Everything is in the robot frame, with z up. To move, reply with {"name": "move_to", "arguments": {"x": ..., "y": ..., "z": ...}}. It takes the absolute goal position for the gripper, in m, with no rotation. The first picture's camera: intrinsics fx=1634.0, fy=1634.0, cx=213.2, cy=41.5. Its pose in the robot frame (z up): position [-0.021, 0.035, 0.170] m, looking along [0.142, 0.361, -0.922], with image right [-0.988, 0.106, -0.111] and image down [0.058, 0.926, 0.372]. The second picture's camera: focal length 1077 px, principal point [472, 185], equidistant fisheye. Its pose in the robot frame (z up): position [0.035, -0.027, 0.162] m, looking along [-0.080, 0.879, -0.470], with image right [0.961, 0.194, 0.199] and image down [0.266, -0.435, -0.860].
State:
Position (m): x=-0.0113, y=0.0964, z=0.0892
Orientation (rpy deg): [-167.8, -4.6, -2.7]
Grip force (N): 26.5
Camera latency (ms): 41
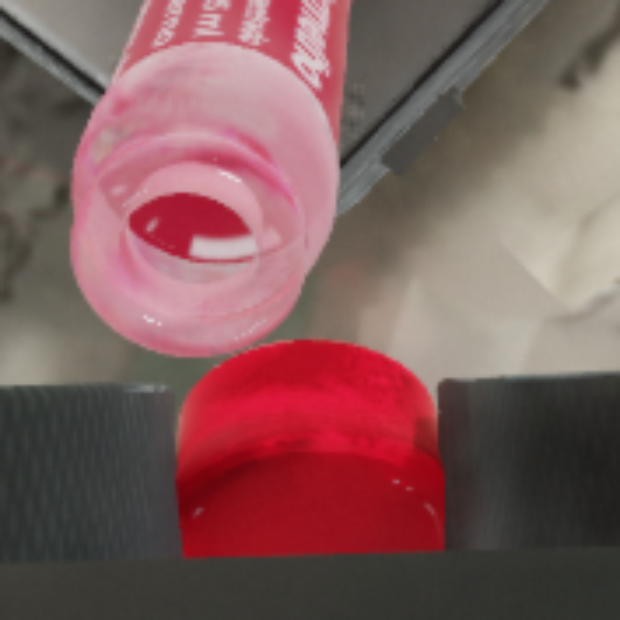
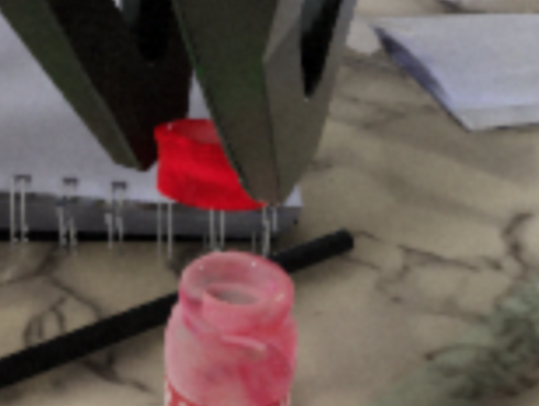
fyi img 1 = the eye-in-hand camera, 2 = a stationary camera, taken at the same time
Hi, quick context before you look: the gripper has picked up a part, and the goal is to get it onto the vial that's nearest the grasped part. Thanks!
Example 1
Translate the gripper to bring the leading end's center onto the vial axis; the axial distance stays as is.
{"name": "move_to", "arguments": {"x": -0.0036, "y": 0.0886, "z": 0.0892}}
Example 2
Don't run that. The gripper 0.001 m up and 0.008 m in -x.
{"name": "move_to", "arguments": {"x": -0.0193, "y": 0.0964, "z": 0.0902}}
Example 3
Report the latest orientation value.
[-167.8, -4.6, -2.7]
